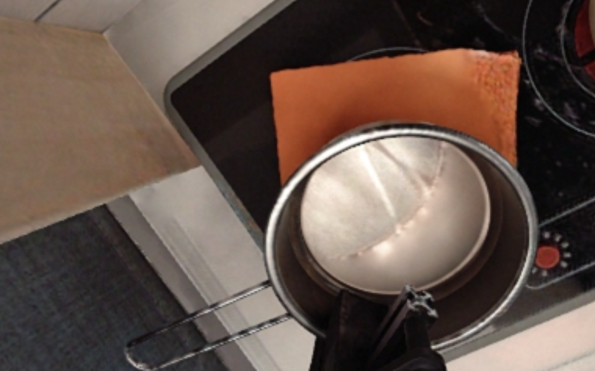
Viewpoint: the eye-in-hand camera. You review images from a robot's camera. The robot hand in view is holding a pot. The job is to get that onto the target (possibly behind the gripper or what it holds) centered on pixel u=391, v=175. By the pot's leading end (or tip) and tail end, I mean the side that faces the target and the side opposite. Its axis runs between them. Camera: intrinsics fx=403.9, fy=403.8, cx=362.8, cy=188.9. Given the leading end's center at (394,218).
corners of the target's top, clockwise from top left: (265,62), (518,44), (510,282), (290,280)
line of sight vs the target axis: 13°
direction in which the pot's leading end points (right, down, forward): [-0.03, -0.42, 0.90]
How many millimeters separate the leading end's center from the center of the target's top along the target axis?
Hard to tell from nearly end-on: about 2 to 22 mm. A side view would help.
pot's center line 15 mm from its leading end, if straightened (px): (391,230)
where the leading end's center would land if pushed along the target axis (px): (396,207)
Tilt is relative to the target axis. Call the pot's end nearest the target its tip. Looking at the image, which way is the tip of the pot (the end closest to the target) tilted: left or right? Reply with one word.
left
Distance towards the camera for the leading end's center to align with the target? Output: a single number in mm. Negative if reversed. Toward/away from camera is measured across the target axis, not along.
+14
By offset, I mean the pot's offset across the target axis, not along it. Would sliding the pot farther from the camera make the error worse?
Yes
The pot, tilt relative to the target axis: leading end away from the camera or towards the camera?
towards
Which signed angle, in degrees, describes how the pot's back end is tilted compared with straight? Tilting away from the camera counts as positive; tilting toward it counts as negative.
+8°
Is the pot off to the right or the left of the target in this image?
The right
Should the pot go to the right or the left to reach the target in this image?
The left
